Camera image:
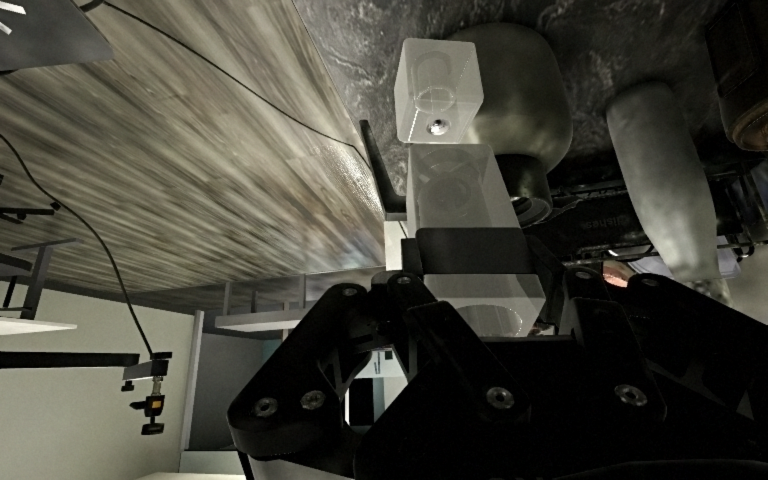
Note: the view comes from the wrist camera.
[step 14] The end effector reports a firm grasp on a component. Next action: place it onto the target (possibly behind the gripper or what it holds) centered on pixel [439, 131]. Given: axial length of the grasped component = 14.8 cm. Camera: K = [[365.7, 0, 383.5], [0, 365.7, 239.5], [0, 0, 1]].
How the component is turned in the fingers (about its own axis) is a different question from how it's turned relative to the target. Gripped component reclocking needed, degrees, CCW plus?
+3°

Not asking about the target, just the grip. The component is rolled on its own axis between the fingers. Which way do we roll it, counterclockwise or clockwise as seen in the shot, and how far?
Counterclockwise, 3°

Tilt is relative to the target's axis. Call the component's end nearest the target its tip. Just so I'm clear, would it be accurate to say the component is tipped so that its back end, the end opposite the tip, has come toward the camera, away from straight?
Yes

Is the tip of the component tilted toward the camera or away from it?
away

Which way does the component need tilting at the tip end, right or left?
Right

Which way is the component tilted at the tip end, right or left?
Left
